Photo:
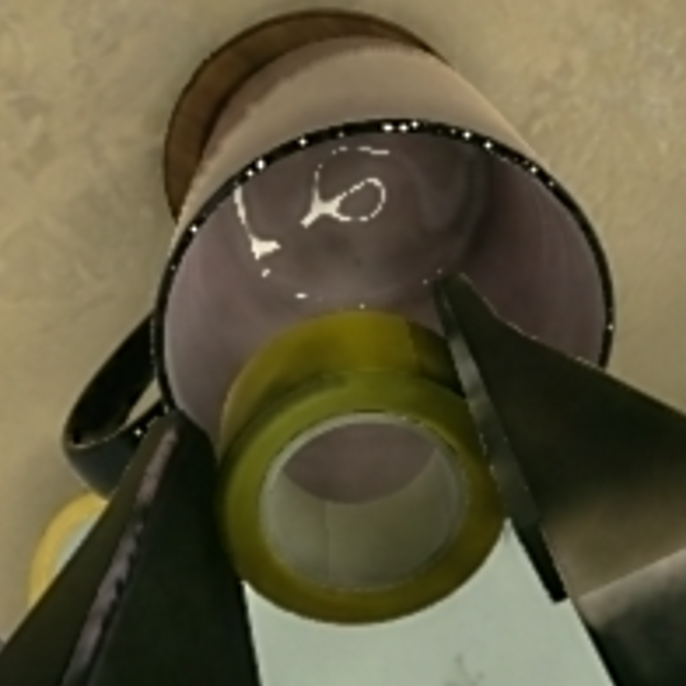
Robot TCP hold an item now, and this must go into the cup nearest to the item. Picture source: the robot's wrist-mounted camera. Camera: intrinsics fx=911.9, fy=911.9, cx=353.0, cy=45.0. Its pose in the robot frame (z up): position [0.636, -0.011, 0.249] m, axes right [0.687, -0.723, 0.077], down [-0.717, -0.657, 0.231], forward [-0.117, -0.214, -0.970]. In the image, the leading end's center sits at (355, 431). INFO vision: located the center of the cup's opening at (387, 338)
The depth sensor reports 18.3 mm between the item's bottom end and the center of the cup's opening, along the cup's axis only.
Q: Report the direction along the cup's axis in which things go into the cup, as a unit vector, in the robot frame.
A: [0.00, 0.00, -1.00]
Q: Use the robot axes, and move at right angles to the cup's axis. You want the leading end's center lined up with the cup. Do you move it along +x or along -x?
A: +x
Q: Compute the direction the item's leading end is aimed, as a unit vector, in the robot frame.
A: [0.00, 0.00, -1.00]
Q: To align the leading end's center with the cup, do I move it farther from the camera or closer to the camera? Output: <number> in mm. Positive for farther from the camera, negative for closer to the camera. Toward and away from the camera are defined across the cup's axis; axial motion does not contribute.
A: -5.6
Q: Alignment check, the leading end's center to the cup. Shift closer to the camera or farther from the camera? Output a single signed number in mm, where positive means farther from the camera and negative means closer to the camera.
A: -5.6
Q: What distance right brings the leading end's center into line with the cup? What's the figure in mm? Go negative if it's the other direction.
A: 8.7
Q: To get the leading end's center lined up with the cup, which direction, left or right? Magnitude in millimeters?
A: 8.7 mm right
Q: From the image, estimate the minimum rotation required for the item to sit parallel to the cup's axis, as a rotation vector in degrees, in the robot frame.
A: [0, 0, 0]
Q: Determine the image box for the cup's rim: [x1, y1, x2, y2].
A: [167, 132, 601, 523]
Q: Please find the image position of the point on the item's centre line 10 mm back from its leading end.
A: (360, 470)
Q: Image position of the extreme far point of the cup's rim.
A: (416, 521)
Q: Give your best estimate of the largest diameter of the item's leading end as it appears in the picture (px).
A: 268
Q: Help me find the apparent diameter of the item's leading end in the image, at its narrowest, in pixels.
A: 231
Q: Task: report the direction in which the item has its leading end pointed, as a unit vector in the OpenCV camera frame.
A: [-0.07, -0.24, 0.97]
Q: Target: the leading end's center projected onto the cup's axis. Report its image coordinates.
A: (399, 394)
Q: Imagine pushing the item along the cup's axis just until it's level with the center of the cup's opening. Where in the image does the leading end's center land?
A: (348, 371)
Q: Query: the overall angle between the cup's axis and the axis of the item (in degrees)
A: 0
